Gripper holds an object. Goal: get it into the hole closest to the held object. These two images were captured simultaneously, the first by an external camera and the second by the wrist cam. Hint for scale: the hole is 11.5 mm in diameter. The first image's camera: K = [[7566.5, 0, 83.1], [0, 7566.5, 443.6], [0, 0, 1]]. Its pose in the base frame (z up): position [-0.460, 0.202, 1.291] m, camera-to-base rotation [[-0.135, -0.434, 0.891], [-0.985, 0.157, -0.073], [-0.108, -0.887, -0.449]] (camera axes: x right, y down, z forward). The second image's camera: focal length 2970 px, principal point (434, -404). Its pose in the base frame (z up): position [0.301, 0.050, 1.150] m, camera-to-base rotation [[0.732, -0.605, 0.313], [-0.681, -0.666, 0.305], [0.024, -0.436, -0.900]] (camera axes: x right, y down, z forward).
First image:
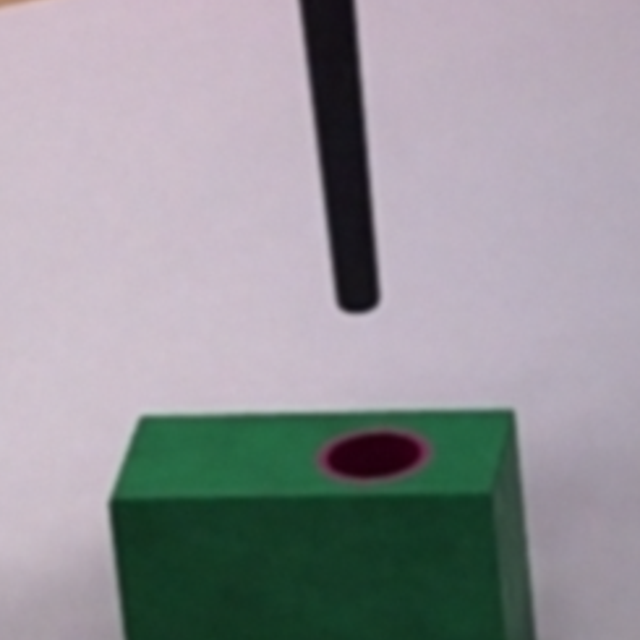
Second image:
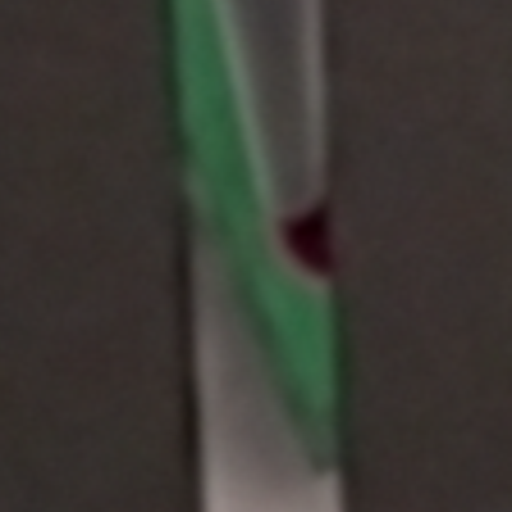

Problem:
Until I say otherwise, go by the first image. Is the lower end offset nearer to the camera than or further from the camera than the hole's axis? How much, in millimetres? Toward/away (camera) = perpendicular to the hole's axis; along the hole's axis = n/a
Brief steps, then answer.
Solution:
The first image: lower end at (359, 307), hole at (374, 455)
The second image: lower end at (291, 187), hole at (343, 216)
Let g be the gap along the axis, d the offset away from the first image's camera, and s the offset to the right in the first image
s ≈ 0.0 mm
In the first image it looks 17.6 mm out along the axis: 0.89 g + 0.45 d = 17.6
In the second image it looks -4.4 mm across the axis (right is positive): 0.83 d + 0.56 s = -4.4
Solving: g = 22.5 mm, d = -5.3 mm
Final answer: 5.3 mm nearer
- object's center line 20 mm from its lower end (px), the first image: (343, 156)
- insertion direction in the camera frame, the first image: [0.11, 0.89, 0.45]
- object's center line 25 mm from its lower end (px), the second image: (282, 107)
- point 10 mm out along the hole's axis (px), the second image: (342, 188)
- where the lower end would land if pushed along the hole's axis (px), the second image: (295, 249)
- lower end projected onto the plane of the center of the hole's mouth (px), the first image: (376, 475)
